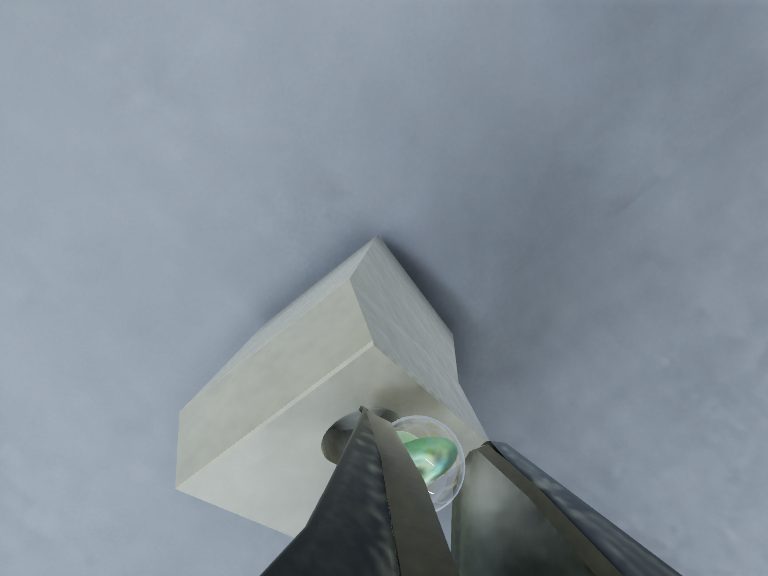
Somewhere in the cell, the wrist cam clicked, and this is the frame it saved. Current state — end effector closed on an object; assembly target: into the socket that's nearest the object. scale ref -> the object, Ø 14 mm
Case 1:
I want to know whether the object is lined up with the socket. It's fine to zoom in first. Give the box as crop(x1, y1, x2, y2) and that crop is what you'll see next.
crop(300, 280, 560, 540)
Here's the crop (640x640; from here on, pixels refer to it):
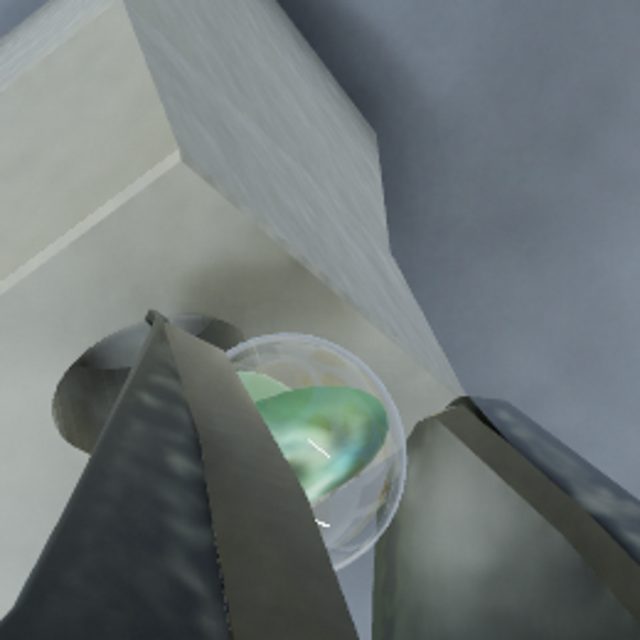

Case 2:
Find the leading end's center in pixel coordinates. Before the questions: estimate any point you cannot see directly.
(255,358)

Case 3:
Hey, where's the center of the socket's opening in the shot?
(157,390)

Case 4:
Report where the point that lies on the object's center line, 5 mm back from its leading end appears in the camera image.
(279,424)

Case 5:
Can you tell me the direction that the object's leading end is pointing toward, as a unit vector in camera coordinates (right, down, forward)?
[-0.26, -0.62, 0.74]

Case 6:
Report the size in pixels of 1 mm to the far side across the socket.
8.9

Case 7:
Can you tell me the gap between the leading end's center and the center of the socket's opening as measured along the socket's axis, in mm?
4.6 mm

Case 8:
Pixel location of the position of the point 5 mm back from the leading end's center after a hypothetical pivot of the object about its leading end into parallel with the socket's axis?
(279,421)

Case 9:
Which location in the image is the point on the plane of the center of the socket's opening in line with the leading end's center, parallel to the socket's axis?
(235,305)

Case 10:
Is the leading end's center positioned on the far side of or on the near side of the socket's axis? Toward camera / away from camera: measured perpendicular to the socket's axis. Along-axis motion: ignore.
near side

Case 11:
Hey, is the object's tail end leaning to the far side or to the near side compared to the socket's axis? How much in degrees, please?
far side, 3.5°

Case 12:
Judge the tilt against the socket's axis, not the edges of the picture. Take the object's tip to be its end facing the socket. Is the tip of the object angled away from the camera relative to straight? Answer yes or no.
no
